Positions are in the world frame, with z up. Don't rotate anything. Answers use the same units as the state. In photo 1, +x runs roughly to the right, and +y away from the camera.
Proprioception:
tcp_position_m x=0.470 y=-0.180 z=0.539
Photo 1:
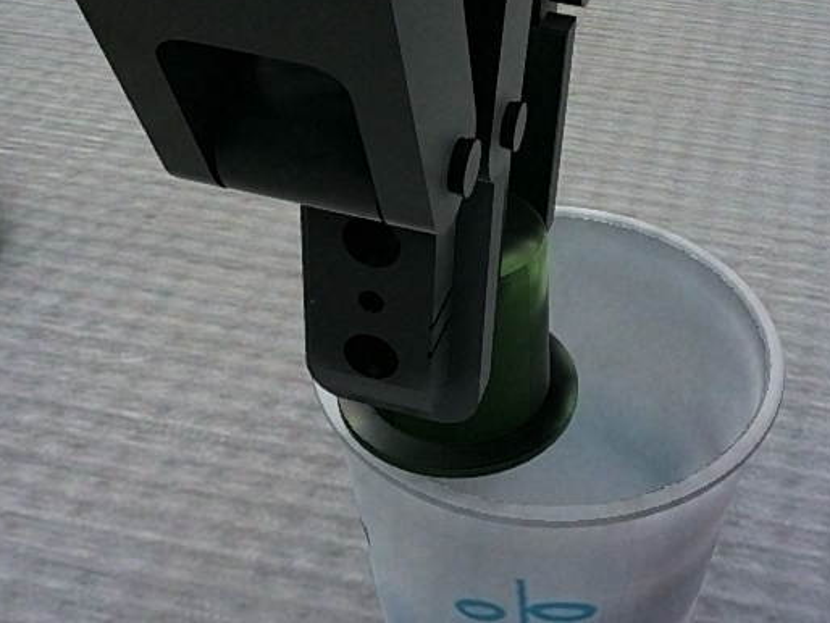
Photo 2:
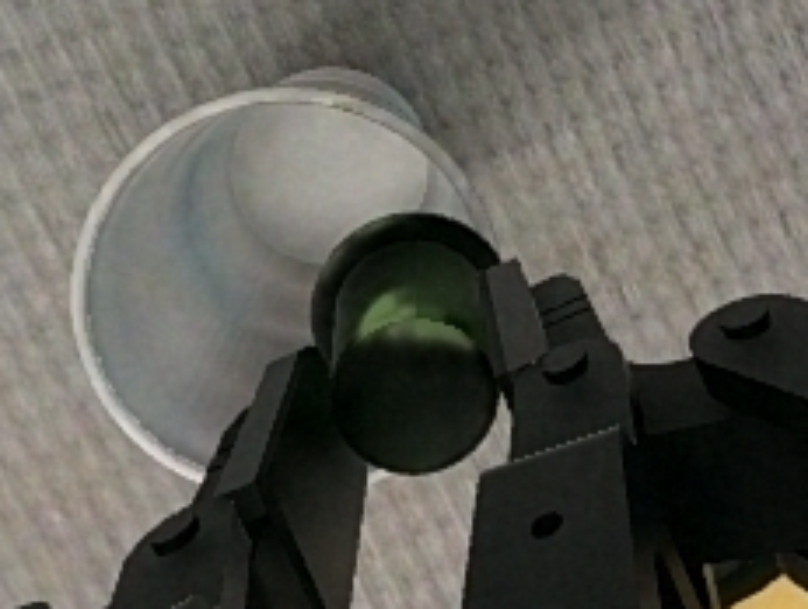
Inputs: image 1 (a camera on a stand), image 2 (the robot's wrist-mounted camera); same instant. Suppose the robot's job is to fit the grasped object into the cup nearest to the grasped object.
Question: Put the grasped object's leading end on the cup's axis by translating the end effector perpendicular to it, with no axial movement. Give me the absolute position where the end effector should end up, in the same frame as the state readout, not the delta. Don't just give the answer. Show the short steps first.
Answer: Now at x=0.470 y=-0.180 z=0.539
Move by x=0.015 y=0.015 z=0.000
x: 0.470 + 0.015 = 0.485
y: -0.180 + 0.015 = -0.165
z: 0.539 + 0.000 = 0.539
Answer: x=0.485 y=-0.165 z=0.539

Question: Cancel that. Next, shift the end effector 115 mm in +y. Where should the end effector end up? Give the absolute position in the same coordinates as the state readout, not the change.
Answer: x=0.470 y=-0.065 z=0.539
